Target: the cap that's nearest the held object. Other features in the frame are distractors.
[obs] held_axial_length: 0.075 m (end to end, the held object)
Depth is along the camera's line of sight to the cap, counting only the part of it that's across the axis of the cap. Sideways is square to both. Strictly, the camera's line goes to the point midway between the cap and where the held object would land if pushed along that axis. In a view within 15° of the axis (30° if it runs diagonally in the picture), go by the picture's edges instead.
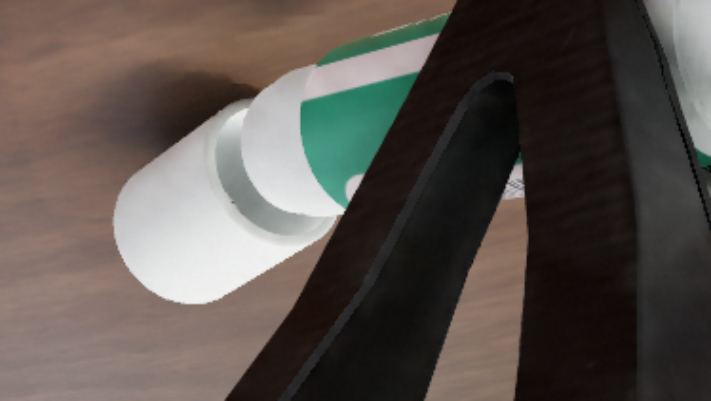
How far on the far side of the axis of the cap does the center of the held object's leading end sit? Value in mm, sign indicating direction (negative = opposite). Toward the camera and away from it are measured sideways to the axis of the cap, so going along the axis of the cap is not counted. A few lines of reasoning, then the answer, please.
Leading end at (293, 147), cap at (276, 170)
Gap along the axis ≈ 14.5 mm
Pushed straight in, it lands at (220, 196)
Its miss has a component of 60.5 px toward the camera
Scale that way ≈ 6.62 px/mm
Offset = 60.5 / 6.62 = 9.1 mm
Answer: -9.1
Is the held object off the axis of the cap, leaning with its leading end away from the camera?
yes
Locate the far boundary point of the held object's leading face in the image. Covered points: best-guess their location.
(341, 118)
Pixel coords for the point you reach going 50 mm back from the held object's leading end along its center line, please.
(623, 72)
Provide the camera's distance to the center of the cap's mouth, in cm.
19.2 cm
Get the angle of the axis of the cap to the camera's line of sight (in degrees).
42°
